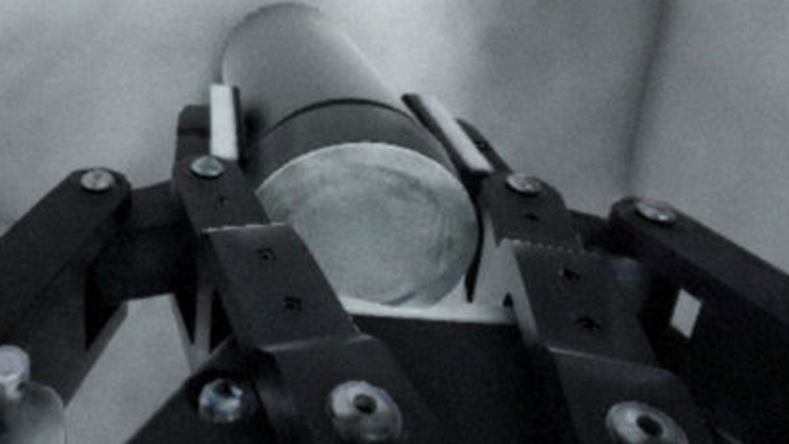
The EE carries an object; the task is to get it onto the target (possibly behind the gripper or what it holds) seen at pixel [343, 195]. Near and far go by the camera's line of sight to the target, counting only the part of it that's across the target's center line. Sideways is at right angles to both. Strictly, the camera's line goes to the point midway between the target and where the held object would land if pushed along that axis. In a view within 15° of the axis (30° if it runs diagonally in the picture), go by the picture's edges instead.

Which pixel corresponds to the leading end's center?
(343, 196)

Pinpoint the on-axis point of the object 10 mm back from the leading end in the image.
(352, 232)

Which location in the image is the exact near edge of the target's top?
(305, 105)

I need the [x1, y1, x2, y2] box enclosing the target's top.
[240, 97, 448, 286]

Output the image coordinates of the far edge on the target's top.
(379, 280)

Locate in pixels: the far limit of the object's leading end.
(378, 274)

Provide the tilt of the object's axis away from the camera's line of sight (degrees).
39

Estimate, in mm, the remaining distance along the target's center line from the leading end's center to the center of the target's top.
5 mm

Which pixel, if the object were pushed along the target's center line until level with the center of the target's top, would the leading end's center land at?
(339, 185)

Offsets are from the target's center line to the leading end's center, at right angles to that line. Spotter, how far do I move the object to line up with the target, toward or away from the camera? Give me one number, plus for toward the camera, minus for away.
-2 mm

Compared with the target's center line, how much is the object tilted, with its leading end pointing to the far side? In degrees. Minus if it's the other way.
-9

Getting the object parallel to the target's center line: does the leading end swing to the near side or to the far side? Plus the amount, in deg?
9° to the far side

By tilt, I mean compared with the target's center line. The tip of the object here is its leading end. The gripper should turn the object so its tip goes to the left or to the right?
So the tip goes to the left.

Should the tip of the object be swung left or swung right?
It should be swung left.
